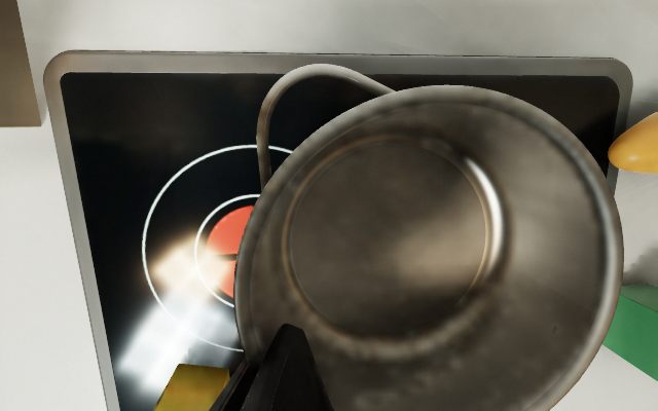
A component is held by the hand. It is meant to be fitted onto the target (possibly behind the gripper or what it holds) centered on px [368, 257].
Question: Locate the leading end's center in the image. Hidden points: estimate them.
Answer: (390, 243)
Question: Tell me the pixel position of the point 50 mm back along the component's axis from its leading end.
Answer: (434, 291)
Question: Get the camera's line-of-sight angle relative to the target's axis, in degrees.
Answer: 25 degrees
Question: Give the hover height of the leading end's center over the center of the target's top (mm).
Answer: 16.4 mm
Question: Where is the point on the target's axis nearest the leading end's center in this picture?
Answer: (376, 270)
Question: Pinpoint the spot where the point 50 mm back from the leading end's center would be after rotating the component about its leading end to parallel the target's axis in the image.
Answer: (439, 295)
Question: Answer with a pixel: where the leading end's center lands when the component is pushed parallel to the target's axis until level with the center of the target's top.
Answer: (380, 233)
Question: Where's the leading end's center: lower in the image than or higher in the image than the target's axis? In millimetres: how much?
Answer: higher, 12.9 mm
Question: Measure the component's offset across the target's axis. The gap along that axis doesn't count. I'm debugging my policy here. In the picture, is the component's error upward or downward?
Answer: Upward
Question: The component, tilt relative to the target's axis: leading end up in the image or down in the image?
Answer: down
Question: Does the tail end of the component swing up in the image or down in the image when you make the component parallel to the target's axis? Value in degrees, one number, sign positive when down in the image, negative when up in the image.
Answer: 2
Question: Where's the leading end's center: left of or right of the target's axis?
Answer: right
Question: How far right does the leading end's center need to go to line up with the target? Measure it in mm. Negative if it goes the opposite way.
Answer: -6.3
